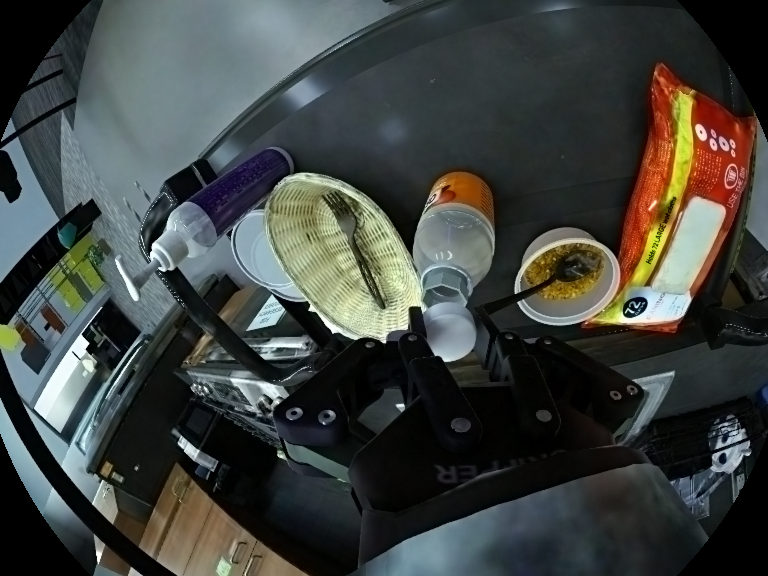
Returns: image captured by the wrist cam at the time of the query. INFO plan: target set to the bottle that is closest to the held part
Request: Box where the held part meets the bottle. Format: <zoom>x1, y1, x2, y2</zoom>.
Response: <zoom>410, 240, 520, 350</zoom>
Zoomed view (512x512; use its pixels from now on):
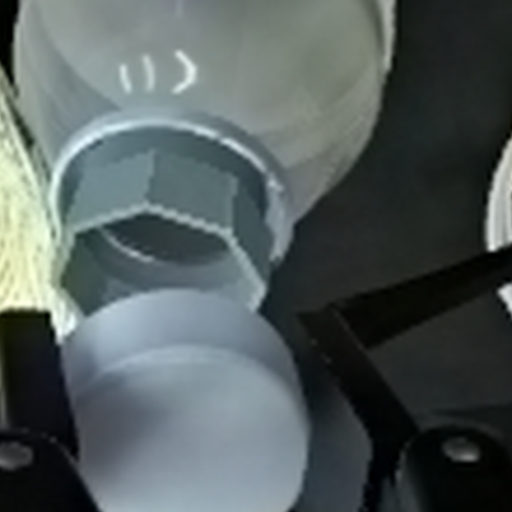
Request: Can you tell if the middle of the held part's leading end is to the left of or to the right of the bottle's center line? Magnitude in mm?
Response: 4.0 mm right
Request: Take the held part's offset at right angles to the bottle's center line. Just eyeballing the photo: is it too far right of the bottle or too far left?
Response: It's too far right.
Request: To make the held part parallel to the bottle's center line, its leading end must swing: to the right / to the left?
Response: right
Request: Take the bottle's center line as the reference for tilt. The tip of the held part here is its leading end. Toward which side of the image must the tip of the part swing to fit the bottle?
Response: Right
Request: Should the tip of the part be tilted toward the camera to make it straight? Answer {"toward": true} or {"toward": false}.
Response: {"toward": true}
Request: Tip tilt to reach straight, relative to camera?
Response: 17° toward the camera.
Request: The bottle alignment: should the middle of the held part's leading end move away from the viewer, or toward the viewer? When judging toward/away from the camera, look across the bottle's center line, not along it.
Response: toward
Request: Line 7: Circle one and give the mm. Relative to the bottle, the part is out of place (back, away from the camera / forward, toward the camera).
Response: Back, away from the camera, 10.0 mm
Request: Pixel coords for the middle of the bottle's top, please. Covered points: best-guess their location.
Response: [156, 287]
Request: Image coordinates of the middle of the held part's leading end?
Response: [168, 401]
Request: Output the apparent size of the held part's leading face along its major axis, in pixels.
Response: 263
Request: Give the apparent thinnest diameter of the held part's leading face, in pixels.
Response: 212
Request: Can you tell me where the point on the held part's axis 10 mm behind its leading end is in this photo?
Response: [175, 449]
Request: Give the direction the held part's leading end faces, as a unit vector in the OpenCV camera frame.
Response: [0.09, -0.47, 0.88]
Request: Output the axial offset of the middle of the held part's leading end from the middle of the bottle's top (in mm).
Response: 10.2
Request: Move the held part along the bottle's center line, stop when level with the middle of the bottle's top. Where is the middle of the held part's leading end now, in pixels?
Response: [178, 343]
